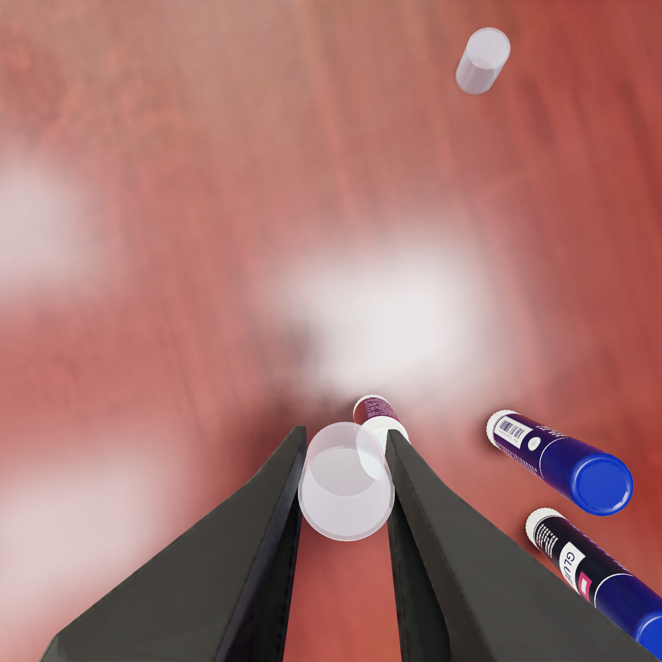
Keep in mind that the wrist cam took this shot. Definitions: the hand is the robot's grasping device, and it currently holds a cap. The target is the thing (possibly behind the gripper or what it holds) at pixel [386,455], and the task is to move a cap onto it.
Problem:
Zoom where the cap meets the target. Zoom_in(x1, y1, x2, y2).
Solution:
zoom_in(230, 290, 480, 540)
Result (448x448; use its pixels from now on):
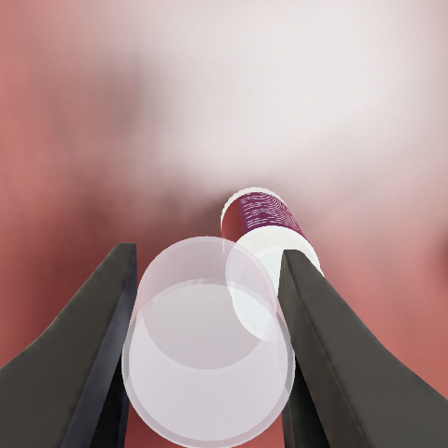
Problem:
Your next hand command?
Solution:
Tilt the cap's tail end 2.3° closer to the camera, pivoting on its leading end. Move the cap 15 mm right and 12 mm farther from the camera. Then push it straight on.
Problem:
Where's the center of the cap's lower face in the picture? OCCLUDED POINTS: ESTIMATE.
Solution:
(206,305)
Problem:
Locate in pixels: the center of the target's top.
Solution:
(280,295)
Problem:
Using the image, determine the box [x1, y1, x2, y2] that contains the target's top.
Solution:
[231, 247, 328, 344]
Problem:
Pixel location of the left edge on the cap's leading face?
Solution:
(137,317)
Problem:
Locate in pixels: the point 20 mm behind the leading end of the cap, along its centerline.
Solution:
(207,352)
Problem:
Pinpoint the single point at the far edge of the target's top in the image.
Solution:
(288,343)
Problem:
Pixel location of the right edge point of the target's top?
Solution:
(328,287)
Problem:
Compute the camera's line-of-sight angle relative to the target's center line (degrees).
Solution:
17.5°
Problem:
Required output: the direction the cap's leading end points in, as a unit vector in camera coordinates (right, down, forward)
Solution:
[0.02, -0.02, 1.00]
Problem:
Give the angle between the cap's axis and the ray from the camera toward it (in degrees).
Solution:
19.6°
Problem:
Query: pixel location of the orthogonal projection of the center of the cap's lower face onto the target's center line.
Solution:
(302,361)
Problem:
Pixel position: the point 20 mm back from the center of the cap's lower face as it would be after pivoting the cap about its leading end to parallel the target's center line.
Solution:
(205,347)
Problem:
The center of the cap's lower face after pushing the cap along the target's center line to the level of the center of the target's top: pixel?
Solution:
(207,253)
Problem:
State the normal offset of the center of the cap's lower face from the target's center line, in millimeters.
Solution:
20 mm
